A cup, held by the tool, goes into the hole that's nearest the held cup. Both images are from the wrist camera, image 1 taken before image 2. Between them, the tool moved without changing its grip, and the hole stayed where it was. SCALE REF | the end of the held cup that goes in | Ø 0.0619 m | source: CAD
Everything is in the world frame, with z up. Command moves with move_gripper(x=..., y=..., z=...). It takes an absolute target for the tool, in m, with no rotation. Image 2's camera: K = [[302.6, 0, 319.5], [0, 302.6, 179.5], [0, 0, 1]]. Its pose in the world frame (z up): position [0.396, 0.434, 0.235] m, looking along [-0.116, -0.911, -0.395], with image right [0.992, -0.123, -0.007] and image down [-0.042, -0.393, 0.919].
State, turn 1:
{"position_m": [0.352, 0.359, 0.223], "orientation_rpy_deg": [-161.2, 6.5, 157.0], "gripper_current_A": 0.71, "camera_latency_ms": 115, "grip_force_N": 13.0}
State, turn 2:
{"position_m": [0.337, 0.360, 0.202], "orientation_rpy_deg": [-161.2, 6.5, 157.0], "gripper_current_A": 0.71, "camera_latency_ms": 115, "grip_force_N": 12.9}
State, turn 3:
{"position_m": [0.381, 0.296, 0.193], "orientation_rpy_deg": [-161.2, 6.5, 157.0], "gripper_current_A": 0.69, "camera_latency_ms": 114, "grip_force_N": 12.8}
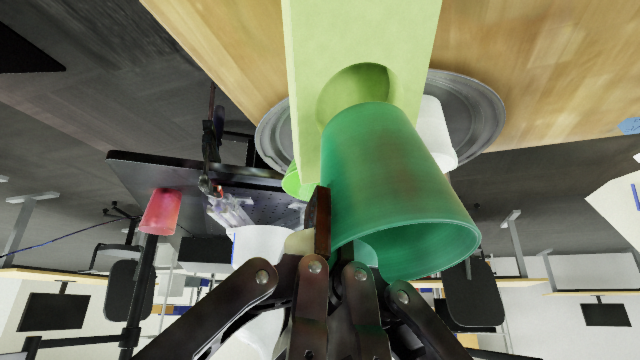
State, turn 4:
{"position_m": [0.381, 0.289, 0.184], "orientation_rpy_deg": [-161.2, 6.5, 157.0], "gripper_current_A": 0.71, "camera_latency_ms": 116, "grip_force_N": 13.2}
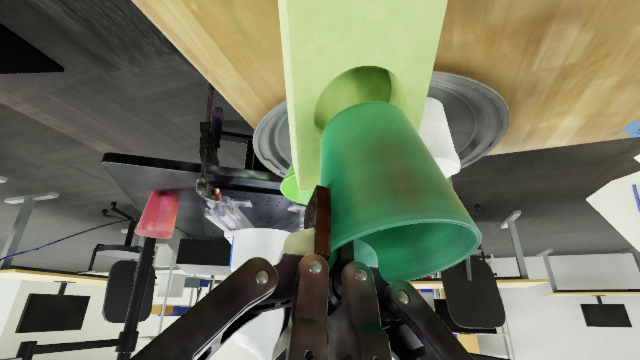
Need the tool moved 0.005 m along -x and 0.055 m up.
move_gripper(x=0.376, y=0.289, z=0.239)
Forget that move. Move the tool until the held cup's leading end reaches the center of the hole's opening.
move_gripper(x=0.379, y=0.290, z=0.169)
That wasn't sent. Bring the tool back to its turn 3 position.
move_gripper(x=0.381, y=0.296, z=0.193)
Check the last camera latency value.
116 ms
